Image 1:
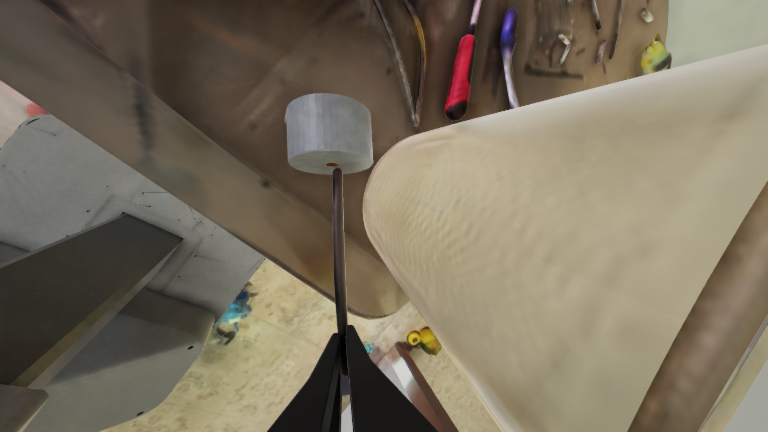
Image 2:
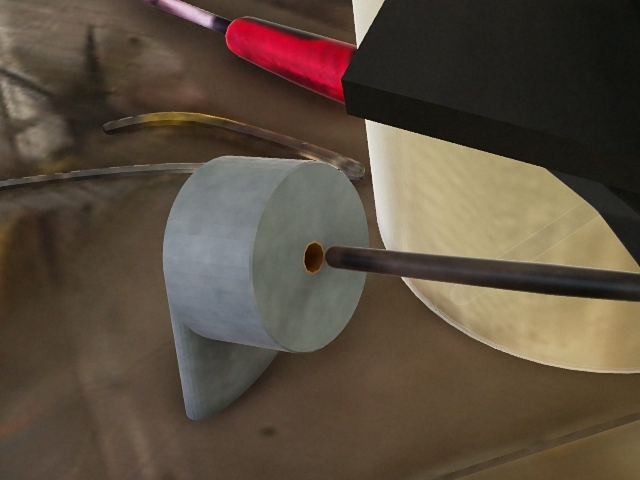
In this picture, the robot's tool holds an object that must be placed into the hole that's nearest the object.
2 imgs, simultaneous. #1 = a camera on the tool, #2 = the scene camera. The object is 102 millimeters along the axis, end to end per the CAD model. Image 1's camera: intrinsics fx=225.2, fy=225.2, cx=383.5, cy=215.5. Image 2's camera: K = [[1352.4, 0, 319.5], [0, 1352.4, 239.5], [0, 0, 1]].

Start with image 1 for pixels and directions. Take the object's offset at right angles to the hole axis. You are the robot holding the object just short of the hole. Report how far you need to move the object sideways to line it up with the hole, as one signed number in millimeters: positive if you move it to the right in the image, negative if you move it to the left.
-2.4 mm
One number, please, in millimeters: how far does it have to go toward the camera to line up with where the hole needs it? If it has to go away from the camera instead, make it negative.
+2.3 mm
